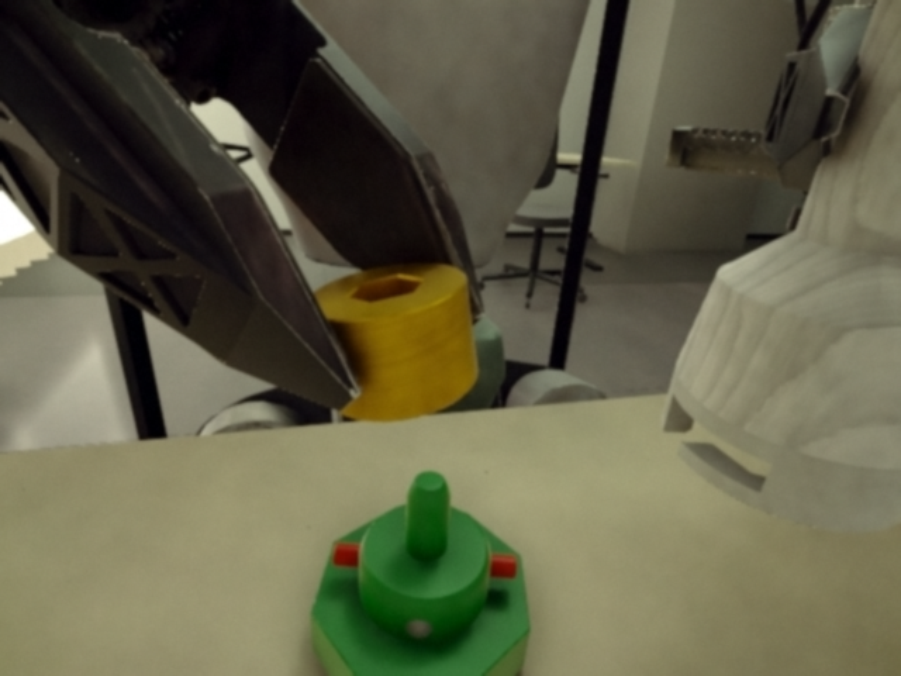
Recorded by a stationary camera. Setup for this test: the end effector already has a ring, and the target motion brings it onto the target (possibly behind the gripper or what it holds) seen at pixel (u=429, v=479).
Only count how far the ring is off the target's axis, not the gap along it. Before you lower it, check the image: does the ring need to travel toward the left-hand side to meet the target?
No
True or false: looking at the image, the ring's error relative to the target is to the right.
False
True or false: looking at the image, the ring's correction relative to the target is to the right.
True
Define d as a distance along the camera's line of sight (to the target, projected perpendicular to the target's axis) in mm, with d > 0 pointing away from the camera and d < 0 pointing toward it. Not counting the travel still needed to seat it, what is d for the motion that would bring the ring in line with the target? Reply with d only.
2.1
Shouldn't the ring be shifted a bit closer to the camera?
No
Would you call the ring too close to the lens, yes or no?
Yes
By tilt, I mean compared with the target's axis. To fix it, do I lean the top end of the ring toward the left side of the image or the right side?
Right side
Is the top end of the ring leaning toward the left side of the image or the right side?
Left side
